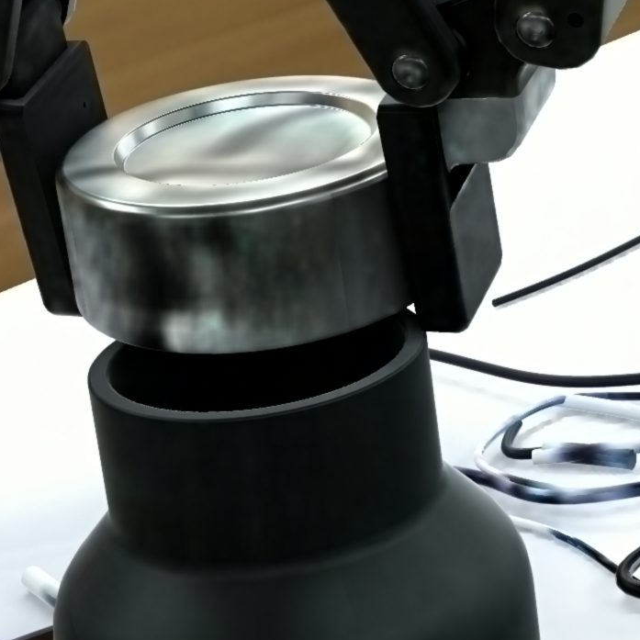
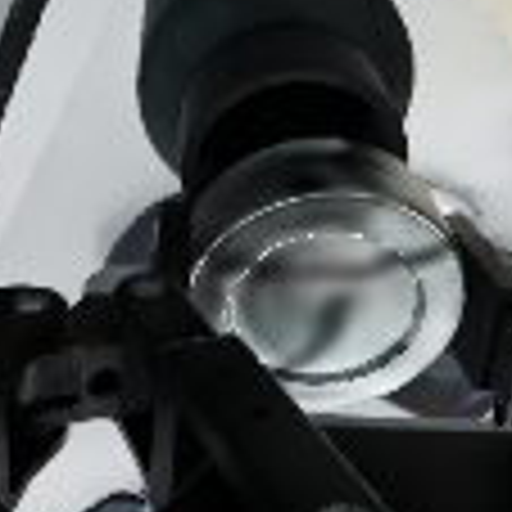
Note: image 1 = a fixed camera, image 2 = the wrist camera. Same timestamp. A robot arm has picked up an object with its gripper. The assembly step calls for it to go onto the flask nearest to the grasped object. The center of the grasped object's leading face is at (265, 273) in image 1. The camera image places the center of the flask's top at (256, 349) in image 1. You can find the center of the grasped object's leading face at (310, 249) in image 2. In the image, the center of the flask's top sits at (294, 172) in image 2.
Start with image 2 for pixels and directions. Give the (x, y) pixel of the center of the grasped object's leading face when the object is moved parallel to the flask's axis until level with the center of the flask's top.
(307, 236)

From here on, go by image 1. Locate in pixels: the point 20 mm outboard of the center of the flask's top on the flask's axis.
(237, 217)

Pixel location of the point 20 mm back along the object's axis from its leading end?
(247, 148)

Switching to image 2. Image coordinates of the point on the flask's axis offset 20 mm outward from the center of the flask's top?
(307, 228)

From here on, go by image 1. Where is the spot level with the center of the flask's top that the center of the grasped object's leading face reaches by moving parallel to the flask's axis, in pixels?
(270, 305)

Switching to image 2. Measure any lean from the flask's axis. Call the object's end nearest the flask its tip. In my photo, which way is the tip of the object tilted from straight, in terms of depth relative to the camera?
Away from the camera

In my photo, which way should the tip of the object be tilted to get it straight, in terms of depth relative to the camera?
Toward the camera

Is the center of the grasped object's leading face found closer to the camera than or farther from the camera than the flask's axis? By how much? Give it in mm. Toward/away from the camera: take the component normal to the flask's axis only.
Farther, 17.9 mm

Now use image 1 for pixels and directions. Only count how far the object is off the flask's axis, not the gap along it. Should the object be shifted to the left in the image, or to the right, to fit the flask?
It should be shifted to the left.
